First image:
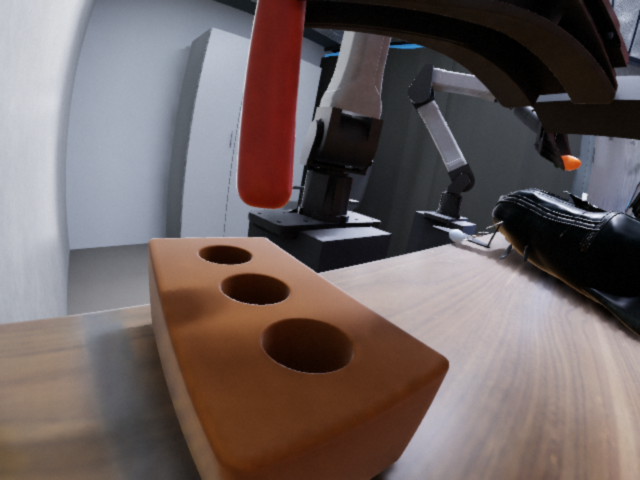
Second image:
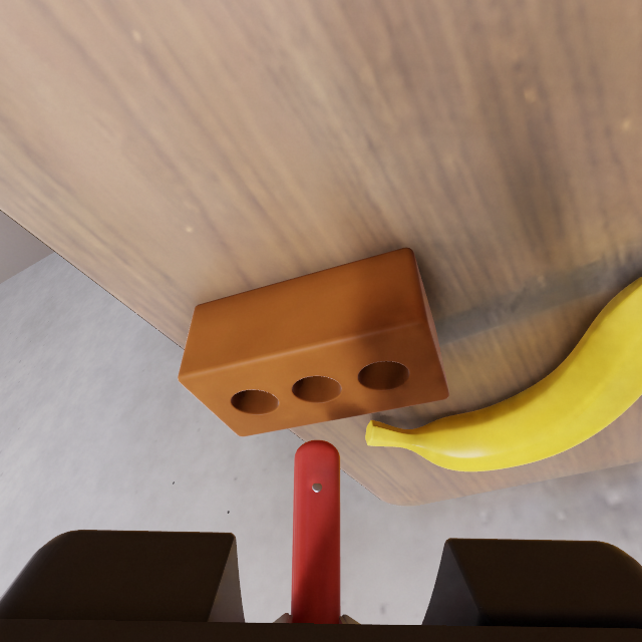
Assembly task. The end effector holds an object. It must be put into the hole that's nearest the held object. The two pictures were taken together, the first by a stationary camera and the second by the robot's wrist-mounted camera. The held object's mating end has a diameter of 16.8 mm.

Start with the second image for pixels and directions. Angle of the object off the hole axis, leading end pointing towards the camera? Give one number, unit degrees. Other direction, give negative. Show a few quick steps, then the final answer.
If it were straight, the object would be seen about 64° from end-on
It's seen about 67° from end-on
Its back end leans 67 - 64 = 3° away from the camera, so its leading end points towards the camera
Final answer: 3
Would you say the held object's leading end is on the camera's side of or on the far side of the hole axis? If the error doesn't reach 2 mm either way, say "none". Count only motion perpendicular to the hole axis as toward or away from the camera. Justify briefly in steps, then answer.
The second image: leading end at (317, 443), hole at (316, 390)
The first image: leading end at (264, 207), hole at (255, 287)
Let g be the gap along the axis, d the offset away from the second image's camera, and s the offset to the right in the second image
s ≈ 0.0 mm
In the second image it looks 19.5 mm out along the axis: 0.85 g + 0.53 d = 19.5
In the first image it looks 0.0 mm across the axis (right is positive): -1.0 d + 0.1 s = 0.0
Solving: g = 22.9 mm, d = 0.0 mm
Final answer: none
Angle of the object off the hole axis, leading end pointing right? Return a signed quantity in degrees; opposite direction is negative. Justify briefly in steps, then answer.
Leading end at (317, 443)
30 mm back along its center line: (316, 529)
If it were straight, that would be at (318, 527)
The difference has a component of 1.9 px left
At about 3.01 px/mm, that's 1.9 / 3.01 = 0.6 mm
Its back end leans asin(0.6 / 30) = 1° that way, so its leading end points right
Final answer: 1
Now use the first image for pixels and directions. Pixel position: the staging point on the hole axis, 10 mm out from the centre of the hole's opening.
(258, 254)
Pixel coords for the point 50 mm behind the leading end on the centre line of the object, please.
(285, 25)
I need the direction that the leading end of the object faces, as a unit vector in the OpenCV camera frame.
[-0.11, 0.96, 0.26]
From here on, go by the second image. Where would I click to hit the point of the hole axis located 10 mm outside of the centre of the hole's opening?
(317, 412)
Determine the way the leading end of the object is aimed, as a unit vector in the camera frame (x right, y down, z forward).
[0.01, -0.79, 0.61]
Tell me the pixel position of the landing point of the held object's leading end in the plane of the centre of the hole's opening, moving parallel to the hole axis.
(316, 390)
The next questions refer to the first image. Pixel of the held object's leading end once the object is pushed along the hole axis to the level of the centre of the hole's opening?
(255, 287)
